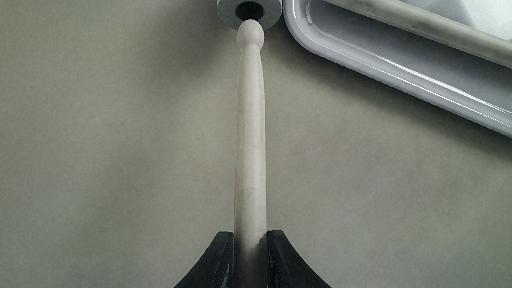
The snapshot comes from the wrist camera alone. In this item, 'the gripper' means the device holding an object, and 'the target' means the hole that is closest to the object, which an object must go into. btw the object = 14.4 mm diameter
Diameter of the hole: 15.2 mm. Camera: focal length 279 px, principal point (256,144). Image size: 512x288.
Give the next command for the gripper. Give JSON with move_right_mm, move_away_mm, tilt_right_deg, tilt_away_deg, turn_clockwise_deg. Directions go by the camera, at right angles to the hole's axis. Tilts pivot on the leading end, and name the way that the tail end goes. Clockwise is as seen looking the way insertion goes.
{"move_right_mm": -0.4, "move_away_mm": 4.3, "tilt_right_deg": 0, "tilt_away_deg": 1, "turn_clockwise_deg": 0}
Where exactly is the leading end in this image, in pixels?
(250,22)
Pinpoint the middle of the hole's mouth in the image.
(249,12)
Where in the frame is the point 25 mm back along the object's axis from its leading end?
(250,63)
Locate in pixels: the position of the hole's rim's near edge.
(249,1)
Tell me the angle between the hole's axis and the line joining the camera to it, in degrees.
50
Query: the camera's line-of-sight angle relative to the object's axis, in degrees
51
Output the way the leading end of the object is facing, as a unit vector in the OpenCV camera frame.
[0.00, -0.96, 0.27]
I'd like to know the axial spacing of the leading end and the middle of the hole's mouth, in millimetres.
10.1
